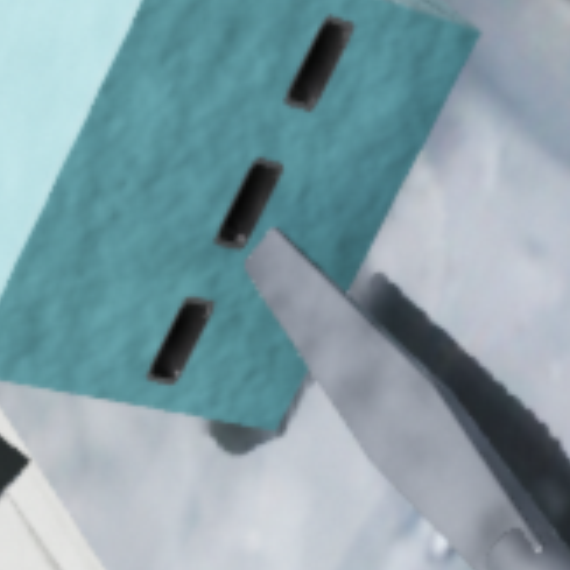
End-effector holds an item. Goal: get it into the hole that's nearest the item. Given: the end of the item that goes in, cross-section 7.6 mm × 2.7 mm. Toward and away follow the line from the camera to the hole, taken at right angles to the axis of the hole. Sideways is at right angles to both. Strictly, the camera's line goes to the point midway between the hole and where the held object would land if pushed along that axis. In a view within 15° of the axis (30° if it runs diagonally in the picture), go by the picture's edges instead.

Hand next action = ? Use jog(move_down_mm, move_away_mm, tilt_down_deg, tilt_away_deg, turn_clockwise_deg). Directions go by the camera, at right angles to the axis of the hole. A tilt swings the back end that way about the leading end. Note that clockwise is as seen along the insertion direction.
jog(-2.1, -2.1, -4, 0, -13)
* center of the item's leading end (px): (259, 246)
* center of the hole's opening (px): (249, 204)
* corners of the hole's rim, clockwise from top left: (254, 162), (281, 170), (244, 245), (216, 238)
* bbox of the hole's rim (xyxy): [216, 162, 281, 245]
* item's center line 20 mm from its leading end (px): (358, 363)
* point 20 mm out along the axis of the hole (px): (355, 308)
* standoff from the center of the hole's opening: 0.29 cm
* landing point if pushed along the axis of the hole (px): (245, 232)
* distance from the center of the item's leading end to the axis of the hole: 0.30 cm
